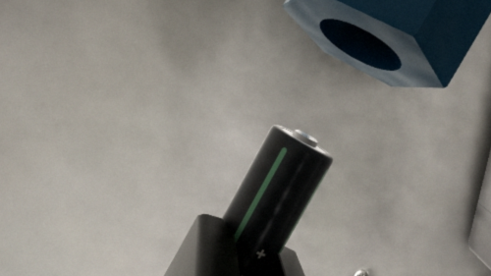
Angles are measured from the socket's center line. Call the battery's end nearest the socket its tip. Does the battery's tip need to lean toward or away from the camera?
It needs to lean away from the camera.
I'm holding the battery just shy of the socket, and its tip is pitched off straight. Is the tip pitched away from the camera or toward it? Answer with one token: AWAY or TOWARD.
TOWARD
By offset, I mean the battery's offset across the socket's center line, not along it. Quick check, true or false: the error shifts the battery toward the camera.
False
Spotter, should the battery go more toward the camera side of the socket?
Yes
